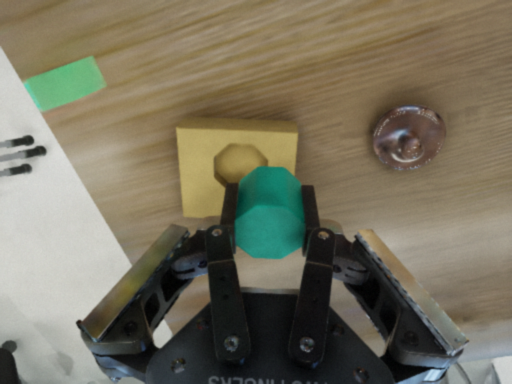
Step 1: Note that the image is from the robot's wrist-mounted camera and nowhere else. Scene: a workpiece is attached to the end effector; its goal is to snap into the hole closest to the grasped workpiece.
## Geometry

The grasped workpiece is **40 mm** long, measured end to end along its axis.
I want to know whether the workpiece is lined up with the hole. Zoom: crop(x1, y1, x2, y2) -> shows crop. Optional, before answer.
crop(190, 120, 360, 290)
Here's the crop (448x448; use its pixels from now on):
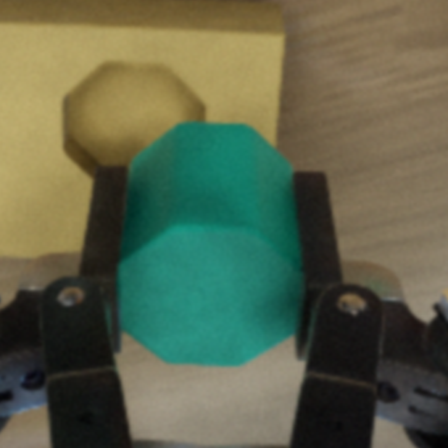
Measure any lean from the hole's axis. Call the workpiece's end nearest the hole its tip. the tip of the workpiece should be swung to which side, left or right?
right
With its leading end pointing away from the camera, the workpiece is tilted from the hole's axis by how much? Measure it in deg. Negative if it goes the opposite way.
-6
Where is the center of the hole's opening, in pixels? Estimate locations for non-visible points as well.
[133, 128]
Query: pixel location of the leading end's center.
[209, 189]
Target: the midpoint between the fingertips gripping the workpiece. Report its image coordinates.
[211, 199]
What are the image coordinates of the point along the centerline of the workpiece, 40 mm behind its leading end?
[208, 300]
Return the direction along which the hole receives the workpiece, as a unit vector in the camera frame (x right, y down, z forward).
[0.05, -0.46, 0.89]
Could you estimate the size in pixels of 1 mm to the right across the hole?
3.7
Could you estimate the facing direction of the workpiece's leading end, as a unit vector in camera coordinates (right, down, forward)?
[0.04, -0.56, 0.83]
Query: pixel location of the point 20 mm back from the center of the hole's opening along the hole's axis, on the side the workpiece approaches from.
[125, 160]
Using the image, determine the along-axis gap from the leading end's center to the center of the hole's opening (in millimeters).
34 mm
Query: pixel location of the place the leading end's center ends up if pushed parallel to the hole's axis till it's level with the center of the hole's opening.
[212, 132]
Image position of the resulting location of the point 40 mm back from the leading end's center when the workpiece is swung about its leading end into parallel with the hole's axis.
[206, 282]
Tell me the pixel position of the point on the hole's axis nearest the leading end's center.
[119, 185]
